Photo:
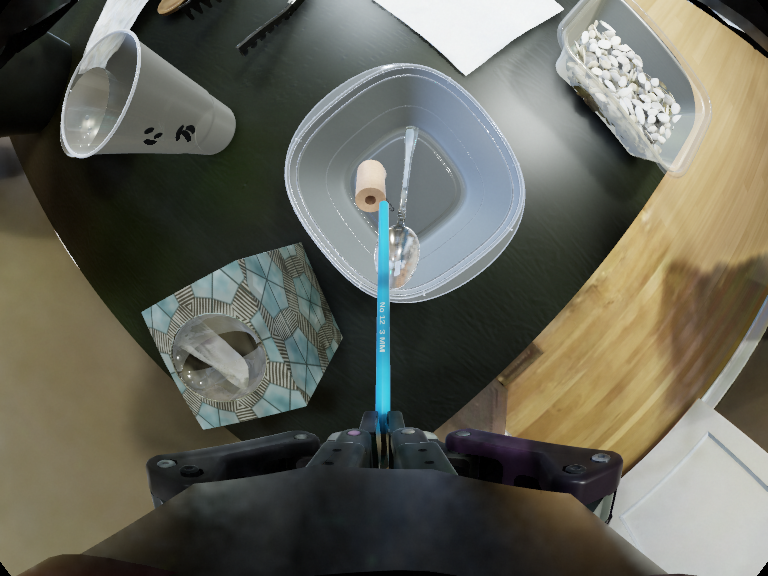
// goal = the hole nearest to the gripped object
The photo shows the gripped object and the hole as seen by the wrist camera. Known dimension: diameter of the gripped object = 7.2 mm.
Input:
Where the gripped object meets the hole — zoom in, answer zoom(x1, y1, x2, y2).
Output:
zoom(320, 140, 420, 240)
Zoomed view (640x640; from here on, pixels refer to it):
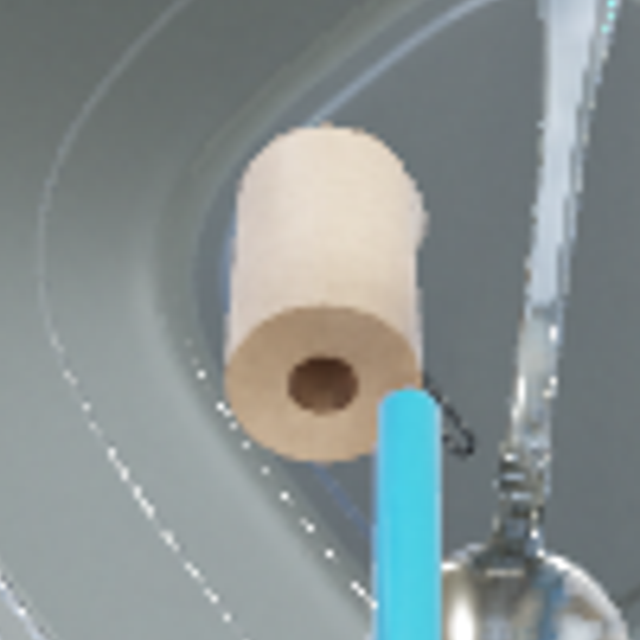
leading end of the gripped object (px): [408, 408]
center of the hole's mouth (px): [323, 384]
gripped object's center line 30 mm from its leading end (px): [407, 591]
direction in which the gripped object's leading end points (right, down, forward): [0.00, -0.82, 0.57]
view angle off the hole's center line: 34.2 degrees
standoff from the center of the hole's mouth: 0.81 cm
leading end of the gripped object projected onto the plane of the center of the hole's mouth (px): [407, 369]
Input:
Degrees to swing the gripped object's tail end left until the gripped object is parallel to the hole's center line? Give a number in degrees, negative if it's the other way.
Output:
-1.5
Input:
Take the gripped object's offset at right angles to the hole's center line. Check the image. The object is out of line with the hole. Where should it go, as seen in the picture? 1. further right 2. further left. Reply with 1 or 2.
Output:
2
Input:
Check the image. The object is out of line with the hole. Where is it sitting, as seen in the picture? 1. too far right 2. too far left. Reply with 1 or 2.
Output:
1
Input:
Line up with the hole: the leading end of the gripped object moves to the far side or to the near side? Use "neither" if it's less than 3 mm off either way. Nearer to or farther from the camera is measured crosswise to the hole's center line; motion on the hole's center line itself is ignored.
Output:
neither
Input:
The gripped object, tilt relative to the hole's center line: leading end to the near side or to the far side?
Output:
near side
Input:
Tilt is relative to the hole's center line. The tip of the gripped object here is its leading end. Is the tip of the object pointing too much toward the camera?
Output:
Yes
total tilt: 5.7 degrees
